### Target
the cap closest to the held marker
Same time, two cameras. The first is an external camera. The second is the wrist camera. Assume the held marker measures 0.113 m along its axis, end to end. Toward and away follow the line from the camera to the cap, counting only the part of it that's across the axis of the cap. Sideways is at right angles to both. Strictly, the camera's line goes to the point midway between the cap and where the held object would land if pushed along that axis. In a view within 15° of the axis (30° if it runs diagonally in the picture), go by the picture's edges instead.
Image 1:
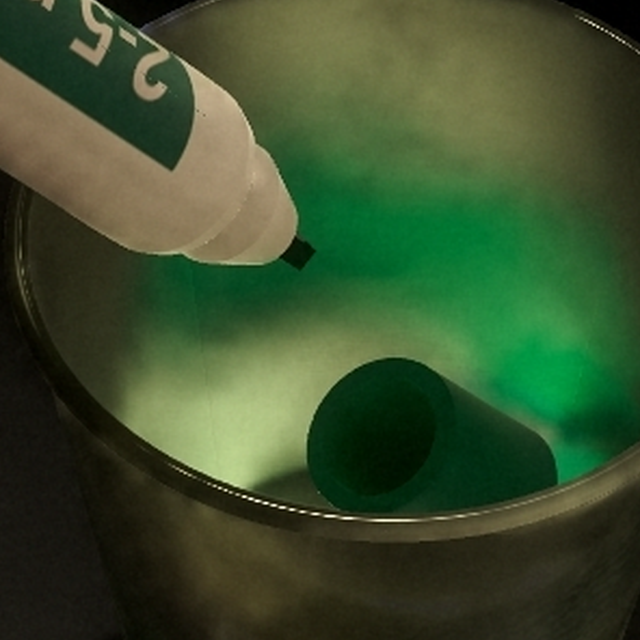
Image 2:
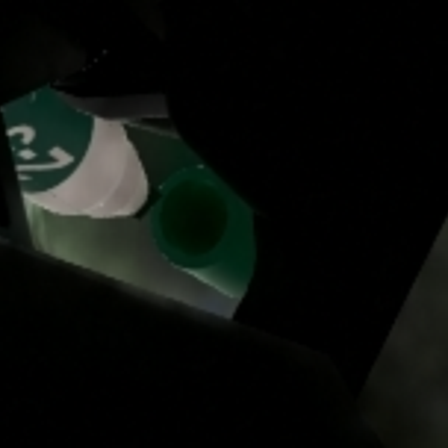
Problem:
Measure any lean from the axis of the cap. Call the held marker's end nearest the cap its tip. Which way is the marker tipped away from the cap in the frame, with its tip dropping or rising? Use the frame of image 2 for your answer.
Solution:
dropping
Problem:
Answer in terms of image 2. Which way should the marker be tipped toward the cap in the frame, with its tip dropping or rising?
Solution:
rising
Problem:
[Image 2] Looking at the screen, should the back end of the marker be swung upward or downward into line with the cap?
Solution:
downward
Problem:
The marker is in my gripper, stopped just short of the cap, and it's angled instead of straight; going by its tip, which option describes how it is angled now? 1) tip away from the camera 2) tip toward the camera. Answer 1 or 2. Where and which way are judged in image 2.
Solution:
2
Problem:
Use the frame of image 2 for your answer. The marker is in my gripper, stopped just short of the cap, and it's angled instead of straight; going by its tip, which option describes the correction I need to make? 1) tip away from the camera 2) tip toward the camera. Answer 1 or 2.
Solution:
1
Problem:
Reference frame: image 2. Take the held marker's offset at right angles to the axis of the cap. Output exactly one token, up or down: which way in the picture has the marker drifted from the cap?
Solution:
down
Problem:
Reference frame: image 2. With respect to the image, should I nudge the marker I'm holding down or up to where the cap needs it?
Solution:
up
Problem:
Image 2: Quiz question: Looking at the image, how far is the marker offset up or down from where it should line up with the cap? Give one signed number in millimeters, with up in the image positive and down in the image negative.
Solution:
-1 mm
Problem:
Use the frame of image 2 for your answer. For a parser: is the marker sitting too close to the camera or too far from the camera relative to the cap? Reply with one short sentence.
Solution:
It is too close to the camera.
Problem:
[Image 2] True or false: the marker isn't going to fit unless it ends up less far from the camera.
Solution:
False
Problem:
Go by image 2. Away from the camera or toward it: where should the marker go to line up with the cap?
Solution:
Away from it
